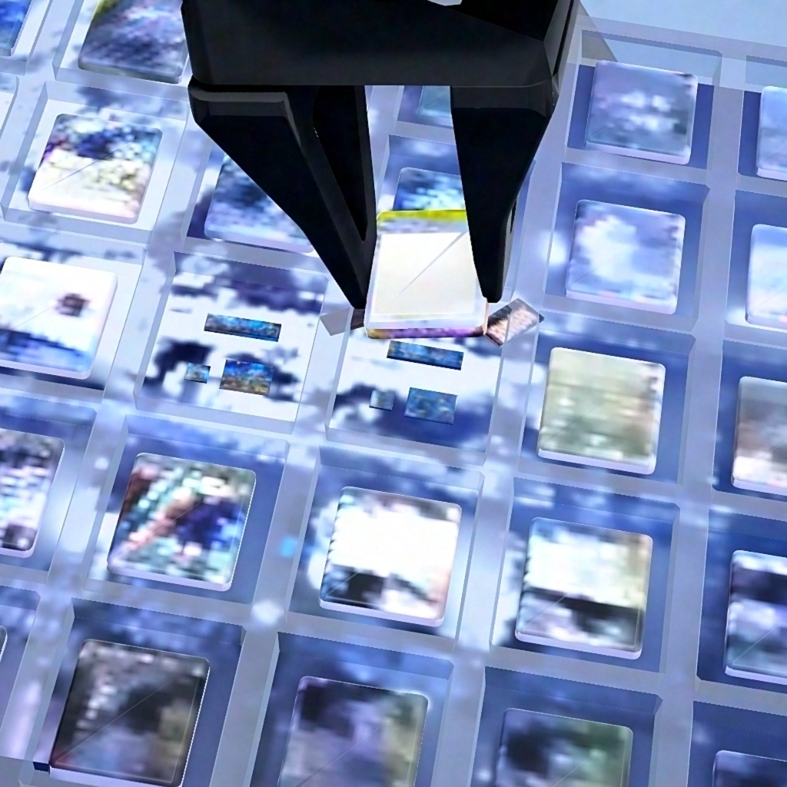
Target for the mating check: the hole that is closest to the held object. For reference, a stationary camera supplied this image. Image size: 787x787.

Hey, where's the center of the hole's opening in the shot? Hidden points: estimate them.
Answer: [420, 364]
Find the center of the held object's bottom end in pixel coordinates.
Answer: [432, 280]
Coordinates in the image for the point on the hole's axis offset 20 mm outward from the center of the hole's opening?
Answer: [428, 301]
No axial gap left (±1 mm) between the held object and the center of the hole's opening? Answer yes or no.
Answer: No
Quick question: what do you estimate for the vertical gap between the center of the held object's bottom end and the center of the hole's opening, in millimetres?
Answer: 22 mm
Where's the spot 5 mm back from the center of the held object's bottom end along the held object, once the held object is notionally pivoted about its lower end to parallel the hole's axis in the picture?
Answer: [434, 264]
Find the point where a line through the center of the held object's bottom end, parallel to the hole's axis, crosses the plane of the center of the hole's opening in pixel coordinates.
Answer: [423, 349]
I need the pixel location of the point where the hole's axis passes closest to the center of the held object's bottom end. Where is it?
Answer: [429, 296]
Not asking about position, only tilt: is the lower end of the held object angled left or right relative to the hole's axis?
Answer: Right
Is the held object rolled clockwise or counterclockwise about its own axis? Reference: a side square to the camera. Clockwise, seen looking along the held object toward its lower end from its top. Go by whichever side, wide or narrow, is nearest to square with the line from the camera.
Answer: Clockwise
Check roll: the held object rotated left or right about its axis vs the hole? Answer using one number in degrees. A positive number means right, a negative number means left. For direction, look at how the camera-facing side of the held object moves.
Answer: 2.8
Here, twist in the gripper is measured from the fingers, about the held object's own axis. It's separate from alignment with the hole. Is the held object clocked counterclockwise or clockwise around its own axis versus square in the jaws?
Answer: Counterclockwise
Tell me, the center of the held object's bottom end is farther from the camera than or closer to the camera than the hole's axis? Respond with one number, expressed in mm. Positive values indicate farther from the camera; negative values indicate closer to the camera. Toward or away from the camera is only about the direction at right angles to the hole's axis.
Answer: 5
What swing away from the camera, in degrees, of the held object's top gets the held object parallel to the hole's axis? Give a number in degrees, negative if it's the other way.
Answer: 9.3
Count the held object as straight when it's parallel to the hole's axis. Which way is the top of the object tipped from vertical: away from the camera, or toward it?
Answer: toward
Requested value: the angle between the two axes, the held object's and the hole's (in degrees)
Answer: 15.7 degrees
